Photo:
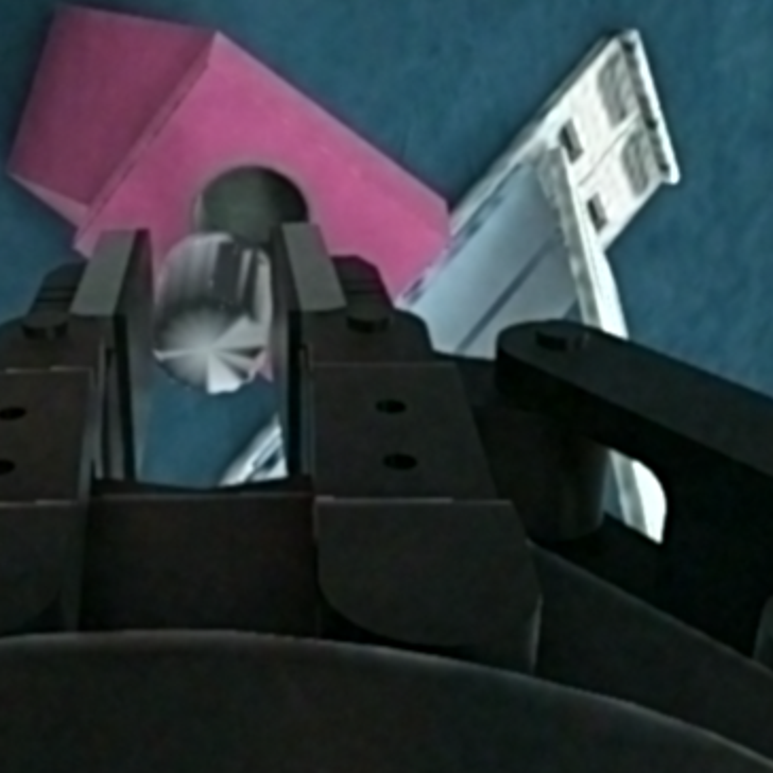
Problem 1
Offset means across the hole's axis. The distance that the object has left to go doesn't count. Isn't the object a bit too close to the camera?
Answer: Yes

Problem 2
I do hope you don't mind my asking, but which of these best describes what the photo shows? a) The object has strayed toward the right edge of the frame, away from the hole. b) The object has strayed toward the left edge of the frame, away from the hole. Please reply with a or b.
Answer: b

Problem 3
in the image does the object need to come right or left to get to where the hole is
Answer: right
